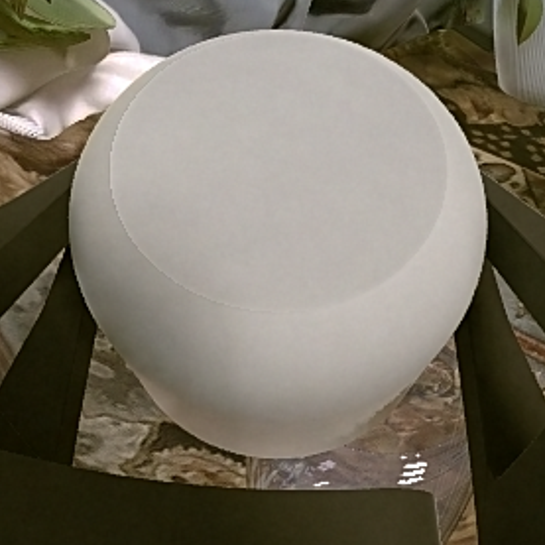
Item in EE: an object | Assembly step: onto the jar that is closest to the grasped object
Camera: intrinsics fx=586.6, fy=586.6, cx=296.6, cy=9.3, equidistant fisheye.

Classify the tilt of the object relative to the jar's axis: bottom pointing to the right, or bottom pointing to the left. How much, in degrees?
2.9° left
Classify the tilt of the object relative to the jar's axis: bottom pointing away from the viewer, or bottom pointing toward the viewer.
away
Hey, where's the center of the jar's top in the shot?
x=386, y=364
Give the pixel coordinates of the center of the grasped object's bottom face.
x=276, y=311
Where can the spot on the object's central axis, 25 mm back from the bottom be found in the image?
x=277, y=270
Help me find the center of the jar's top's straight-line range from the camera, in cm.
15.6 cm
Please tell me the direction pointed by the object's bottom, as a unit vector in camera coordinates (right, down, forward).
[-0.03, 0.75, 0.66]
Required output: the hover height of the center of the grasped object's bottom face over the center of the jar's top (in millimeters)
18.0
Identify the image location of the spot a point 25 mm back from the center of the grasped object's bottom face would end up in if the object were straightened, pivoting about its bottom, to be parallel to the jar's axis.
x=279, y=229
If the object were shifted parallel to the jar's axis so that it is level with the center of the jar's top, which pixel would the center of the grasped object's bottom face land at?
x=275, y=359
